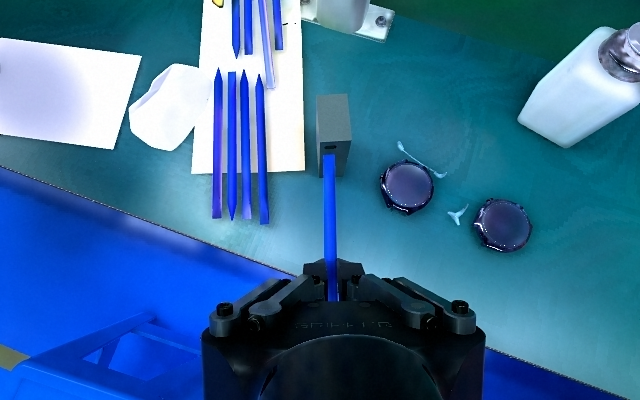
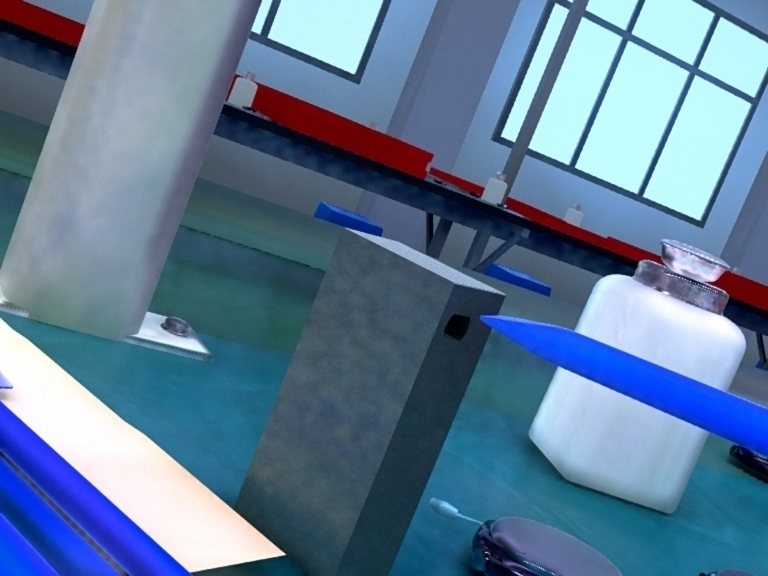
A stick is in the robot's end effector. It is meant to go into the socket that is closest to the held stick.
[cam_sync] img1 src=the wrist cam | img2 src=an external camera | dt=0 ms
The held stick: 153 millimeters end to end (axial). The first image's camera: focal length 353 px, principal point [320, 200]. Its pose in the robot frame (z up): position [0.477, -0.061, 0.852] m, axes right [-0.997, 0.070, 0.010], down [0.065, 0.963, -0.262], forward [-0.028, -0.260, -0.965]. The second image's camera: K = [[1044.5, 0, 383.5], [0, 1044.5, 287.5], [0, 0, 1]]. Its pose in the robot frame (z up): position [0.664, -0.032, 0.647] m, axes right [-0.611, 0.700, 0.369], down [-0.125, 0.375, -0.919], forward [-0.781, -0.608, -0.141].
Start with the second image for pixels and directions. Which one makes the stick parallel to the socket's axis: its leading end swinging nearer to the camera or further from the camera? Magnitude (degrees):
nearer, 4°
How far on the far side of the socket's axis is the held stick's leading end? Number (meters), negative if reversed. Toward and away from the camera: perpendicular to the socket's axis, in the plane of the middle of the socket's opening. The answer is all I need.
-0.0029
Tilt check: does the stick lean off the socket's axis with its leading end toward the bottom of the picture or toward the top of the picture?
down
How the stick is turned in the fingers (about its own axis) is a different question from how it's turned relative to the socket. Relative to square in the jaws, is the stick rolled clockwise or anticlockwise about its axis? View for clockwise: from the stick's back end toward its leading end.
anticlockwise
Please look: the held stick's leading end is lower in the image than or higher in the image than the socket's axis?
higher
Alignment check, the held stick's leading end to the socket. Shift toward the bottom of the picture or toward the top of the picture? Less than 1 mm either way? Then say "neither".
down
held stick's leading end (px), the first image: [329, 154]
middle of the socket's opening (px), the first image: [330, 147]
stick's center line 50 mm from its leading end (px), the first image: [330, 222]
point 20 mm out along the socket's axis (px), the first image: [332, 172]
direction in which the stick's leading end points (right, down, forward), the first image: [0.00, -0.94, 0.33]
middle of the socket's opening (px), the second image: [456, 327]
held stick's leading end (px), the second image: [489, 316]
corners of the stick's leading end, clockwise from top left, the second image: [479, 314], [501, 314], [500, 319], [477, 319]
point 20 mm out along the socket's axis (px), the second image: [523, 363]
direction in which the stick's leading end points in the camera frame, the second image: [-0.68, -0.30, 0.67]
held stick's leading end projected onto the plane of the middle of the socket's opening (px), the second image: [462, 302]
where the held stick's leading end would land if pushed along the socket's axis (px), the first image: [328, 144]
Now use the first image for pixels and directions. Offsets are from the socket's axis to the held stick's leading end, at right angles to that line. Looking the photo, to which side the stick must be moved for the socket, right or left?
Right
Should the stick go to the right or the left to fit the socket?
It should go to the right.
